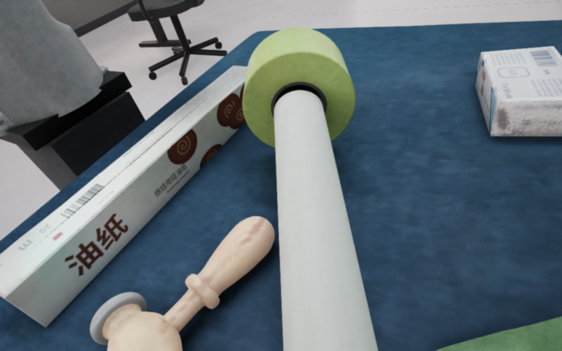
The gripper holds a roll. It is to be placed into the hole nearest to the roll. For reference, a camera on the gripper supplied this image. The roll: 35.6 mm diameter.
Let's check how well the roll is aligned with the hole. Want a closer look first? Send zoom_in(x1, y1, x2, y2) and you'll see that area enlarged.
zoom_in(210, 50, 420, 260)
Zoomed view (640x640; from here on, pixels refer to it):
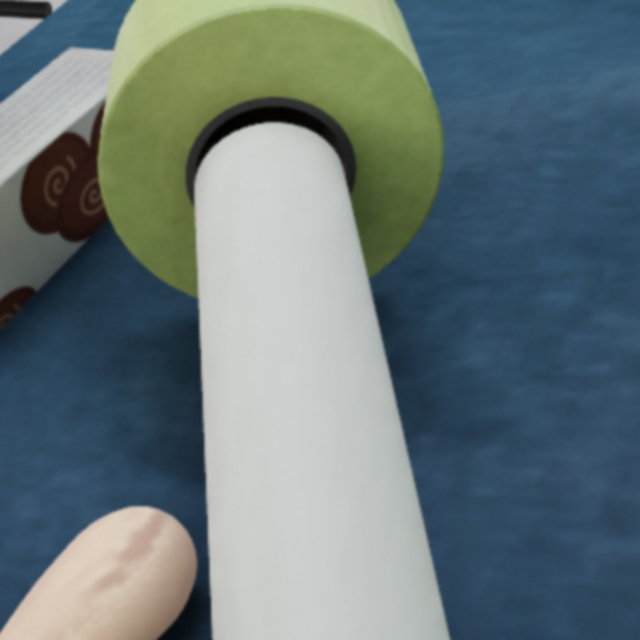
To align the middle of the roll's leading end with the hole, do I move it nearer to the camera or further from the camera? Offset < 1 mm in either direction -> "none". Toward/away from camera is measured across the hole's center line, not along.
none
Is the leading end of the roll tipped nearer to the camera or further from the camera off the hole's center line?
Nearer
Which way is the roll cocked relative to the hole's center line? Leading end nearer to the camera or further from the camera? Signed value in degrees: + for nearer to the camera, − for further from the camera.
3.9
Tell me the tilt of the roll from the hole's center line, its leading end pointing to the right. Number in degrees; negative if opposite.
-1.1
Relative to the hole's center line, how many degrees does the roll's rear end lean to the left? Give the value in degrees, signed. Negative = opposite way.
-1.1
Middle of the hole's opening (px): (270, 176)
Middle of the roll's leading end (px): (269, 188)
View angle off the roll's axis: 35.5°
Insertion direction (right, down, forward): [-0.01, -0.68, 0.74]
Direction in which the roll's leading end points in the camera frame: [-0.04, -0.72, 0.69]
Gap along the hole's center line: 6.1 mm
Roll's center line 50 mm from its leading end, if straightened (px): (282, 321)
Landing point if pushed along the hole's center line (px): (268, 175)
